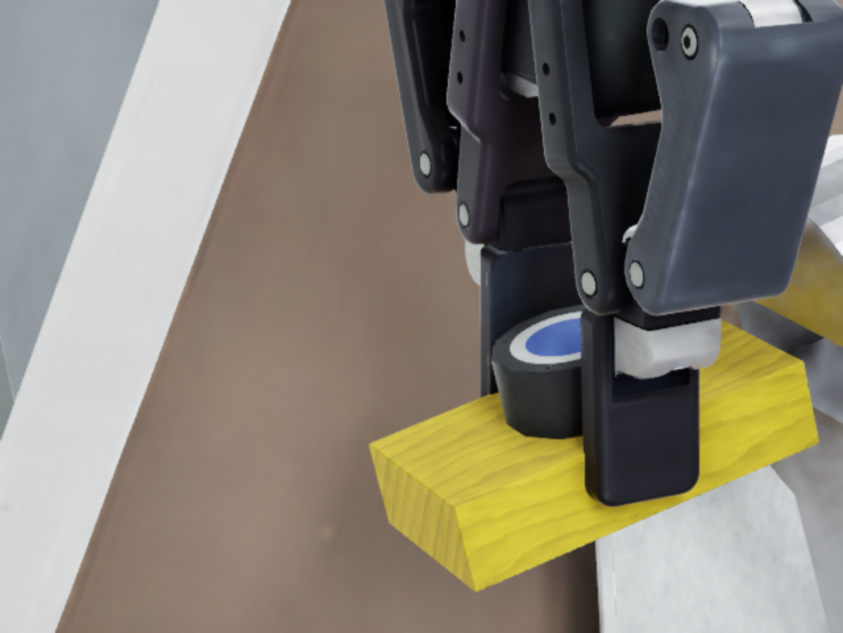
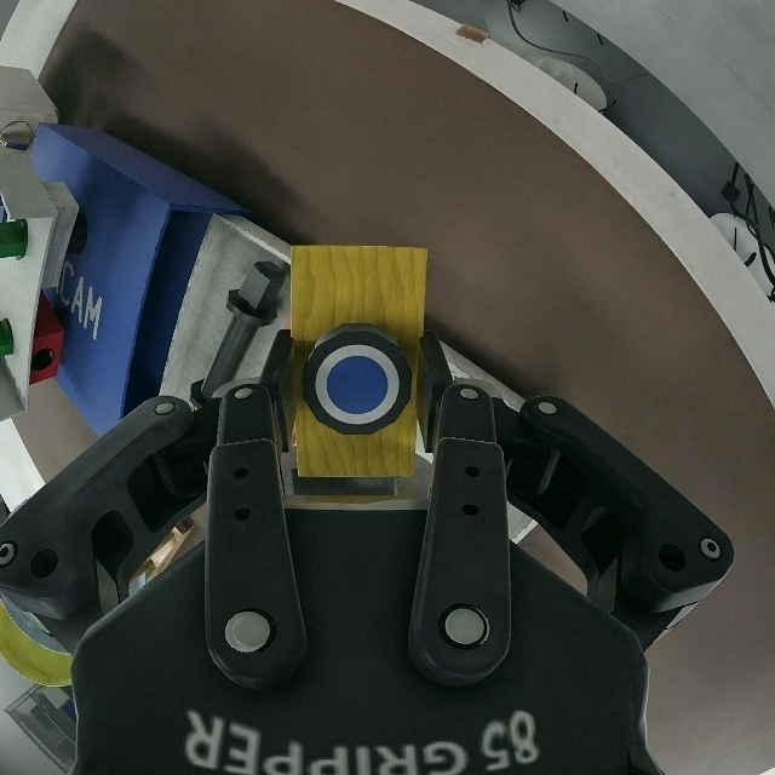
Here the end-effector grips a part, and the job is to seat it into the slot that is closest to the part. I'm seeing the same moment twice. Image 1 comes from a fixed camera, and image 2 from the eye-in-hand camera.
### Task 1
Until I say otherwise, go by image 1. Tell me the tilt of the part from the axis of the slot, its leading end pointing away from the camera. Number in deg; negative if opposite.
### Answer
-1

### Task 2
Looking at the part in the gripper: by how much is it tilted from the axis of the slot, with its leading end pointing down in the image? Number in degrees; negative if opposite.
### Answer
2

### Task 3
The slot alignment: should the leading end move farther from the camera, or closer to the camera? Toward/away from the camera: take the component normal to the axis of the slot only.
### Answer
Closer

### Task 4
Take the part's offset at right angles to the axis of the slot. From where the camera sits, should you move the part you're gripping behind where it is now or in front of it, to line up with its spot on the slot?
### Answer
In front

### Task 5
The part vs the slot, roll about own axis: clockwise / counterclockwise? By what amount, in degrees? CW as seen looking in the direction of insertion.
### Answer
Counterclockwise, 3 deg

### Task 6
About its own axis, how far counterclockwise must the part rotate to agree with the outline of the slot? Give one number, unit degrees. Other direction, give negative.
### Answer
-3

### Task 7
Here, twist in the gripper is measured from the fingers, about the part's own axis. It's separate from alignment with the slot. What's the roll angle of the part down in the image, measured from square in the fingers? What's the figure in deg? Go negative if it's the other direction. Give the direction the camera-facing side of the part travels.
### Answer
-1
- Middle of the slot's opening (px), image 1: (797, 361)
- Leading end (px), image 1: (758, 373)
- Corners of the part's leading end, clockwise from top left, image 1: (699, 307), (804, 360), (820, 443), (716, 386)
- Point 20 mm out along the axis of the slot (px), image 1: (712, 400)
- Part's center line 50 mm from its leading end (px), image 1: (539, 466)
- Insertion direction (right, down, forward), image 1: [0.87, -0.38, 0.32]
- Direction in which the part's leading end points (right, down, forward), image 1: [0.88, -0.35, 0.31]
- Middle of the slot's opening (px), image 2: (340, 481)
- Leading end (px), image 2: (355, 464)
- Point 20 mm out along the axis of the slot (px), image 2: (338, 432)
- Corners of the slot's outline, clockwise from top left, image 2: (290, 468), (394, 469), (398, 495), (281, 494)
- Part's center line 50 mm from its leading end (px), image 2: (356, 327)
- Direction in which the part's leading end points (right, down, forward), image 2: [-0.03, 0.95, 0.32]
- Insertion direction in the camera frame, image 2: [-0.01, 0.95, 0.30]
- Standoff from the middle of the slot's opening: 6 mm
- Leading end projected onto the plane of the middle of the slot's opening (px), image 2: (356, 478)
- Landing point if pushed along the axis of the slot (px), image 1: (783, 362)
